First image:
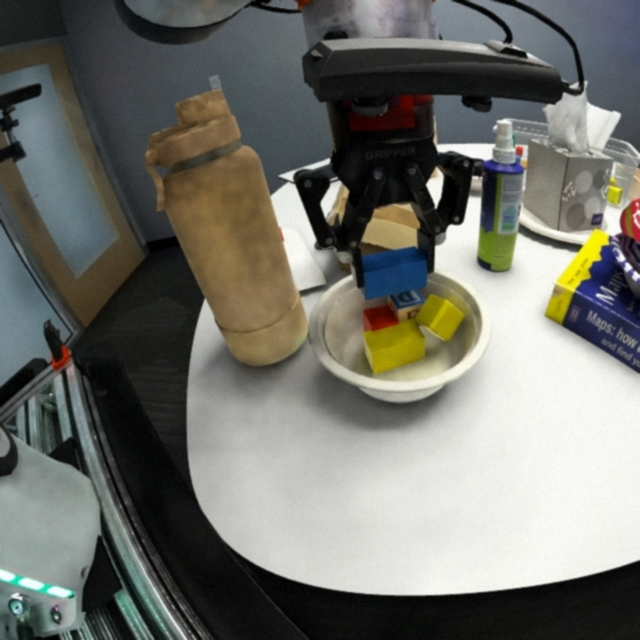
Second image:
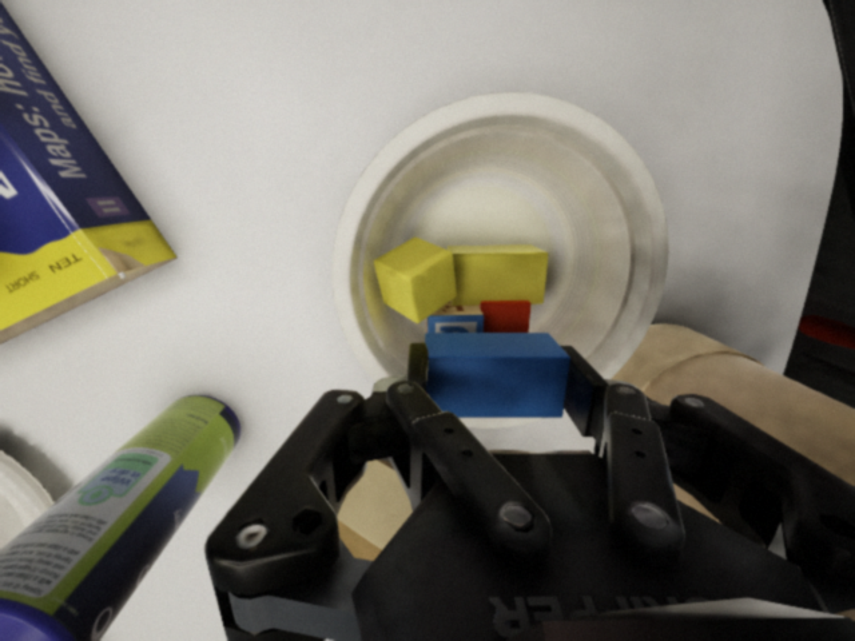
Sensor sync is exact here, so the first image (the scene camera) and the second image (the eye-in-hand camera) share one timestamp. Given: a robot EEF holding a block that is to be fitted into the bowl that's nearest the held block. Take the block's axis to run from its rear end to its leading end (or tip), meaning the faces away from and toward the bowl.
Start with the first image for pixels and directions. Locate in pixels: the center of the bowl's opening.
[399, 314]
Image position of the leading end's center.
[391, 285]
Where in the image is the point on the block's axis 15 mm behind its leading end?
[391, 271]
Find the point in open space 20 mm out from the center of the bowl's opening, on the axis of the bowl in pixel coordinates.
[398, 295]
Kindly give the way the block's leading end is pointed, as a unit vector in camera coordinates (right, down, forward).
[0.14, 0.75, 0.64]
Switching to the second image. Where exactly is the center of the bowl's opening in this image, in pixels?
[502, 284]
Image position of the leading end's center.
[485, 359]
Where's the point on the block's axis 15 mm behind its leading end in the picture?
[490, 373]
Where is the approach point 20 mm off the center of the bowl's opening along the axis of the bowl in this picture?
[514, 294]
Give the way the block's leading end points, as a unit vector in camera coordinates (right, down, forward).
[0.00, -0.32, 0.95]
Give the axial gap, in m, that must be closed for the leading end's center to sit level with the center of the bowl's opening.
0.0031 m
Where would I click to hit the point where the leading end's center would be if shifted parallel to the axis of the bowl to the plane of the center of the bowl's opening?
[484, 357]
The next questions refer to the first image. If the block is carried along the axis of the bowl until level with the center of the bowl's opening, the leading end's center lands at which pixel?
[391, 288]
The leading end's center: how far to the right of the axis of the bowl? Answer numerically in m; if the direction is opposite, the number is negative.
-0.0056
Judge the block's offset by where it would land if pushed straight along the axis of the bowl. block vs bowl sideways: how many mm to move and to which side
5.6 mm, right
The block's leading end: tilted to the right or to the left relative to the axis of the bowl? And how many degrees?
left, 3 degrees
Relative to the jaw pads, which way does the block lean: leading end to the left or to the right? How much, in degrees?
left, 1 degree
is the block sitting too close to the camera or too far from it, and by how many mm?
too far from the camera, 36.6 mm
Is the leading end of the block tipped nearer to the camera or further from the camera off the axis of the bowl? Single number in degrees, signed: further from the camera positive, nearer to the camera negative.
-1
